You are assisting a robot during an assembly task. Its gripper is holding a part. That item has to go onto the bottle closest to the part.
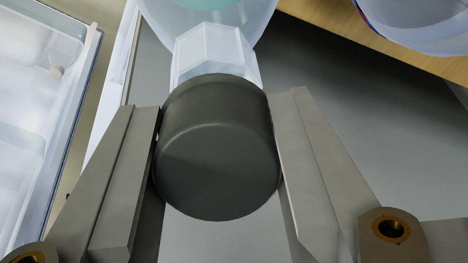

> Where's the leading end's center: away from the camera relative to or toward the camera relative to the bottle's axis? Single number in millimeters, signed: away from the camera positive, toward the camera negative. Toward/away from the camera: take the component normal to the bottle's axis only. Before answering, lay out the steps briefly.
Leading end at [218, 128], bottle at [216, 95]
Gap along the axis ≈ 11.4 mm
Pushed straight on, it lands at [216, 105]
Its miss has a component of 9.7 px away from the camera
Scale that way ≈ 2.34 px/mm
Offset = 9.7 / 2.34 = 4.1 mm
Final answer: 4.1
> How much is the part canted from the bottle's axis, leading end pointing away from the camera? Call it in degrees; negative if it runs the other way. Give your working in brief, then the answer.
Leading end at [218, 128]
20 mm back along its center line: [217, 164]
If it were straight, that would be at [221, 175]
The difference has a component of 10.0 px toward the camera
At about 2.39 px/mm, that's 10.0 / 2.39 = 4.2 mm
Its tail end leans asin(4.2 / 20) = 12° that way, so its leading end points away from the camera
Final answer: 12
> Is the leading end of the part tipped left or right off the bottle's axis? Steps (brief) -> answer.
Leading end at [218, 128]
20 mm back along its center line: [217, 164]
If it were straight, that would be at [221, 175]
The difference has a component of 3.4 px left
At about 3.58 px/mm, that's 3.4 / 3.58 = 0.9 mm
Its tail end leans asin(0.9 / 20) = 3° that way, so its leading end points right
Final answer: Right
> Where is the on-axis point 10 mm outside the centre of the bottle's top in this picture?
[217, 115]
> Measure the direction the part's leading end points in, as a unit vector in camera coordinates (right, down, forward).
[-0.02, -0.51, 0.86]
